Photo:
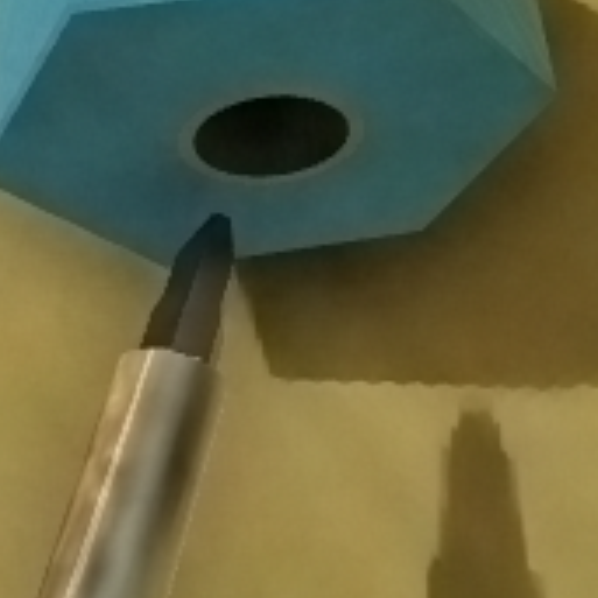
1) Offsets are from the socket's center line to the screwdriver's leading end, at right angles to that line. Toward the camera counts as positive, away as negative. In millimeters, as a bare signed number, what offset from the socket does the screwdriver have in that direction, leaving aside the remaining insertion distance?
-3.6
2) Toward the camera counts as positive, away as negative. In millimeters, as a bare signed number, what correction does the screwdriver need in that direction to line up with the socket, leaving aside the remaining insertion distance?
3.6
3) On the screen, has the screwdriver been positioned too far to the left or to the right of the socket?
It has been positioned too far to the left.
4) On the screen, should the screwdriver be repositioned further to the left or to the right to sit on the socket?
It should be repositioned further to the right.
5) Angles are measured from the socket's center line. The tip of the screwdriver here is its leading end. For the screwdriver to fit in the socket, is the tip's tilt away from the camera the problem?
Yes
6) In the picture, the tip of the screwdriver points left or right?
right
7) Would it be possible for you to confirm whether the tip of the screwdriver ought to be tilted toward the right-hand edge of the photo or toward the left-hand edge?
It ought to be tilted toward the left-hand edge.
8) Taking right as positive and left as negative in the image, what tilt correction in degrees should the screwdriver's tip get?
-19°
